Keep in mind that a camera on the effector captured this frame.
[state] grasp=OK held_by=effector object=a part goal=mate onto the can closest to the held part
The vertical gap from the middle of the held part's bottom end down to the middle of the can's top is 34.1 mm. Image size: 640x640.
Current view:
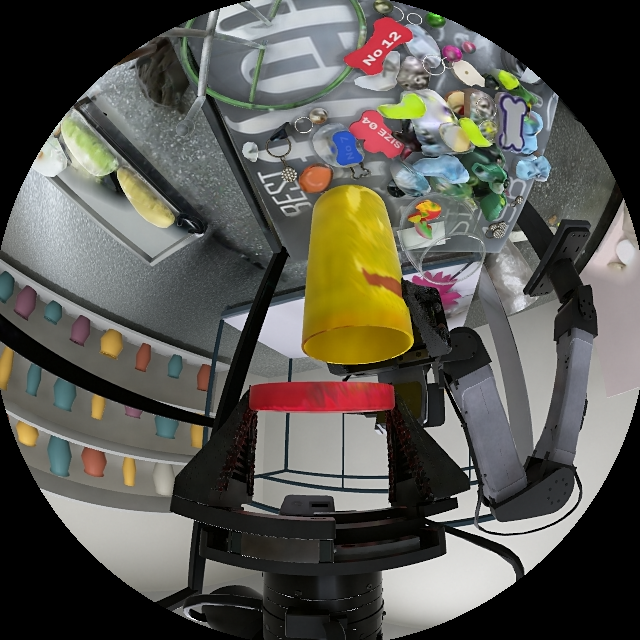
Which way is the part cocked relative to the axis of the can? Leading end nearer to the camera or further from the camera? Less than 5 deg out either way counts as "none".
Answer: none
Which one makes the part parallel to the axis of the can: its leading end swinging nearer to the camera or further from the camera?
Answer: further
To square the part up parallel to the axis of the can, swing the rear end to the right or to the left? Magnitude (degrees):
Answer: left, 0.7 deg
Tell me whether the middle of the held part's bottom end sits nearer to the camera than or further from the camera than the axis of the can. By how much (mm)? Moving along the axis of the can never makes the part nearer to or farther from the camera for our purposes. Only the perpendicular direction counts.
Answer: nearer, 17.1 mm
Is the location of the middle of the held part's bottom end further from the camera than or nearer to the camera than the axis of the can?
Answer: nearer
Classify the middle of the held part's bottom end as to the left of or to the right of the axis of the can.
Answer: left
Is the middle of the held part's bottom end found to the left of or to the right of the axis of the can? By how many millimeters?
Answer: left, 24.3 mm
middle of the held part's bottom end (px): [322, 392]
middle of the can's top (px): [357, 348]
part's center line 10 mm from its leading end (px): [322, 407]
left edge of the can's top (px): [301, 350]
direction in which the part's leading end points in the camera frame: [0.00, -0.91, 0.41]
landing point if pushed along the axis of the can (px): [322, 341]
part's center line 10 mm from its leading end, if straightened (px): [321, 407]
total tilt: 2.9 deg
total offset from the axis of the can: 29.8 mm
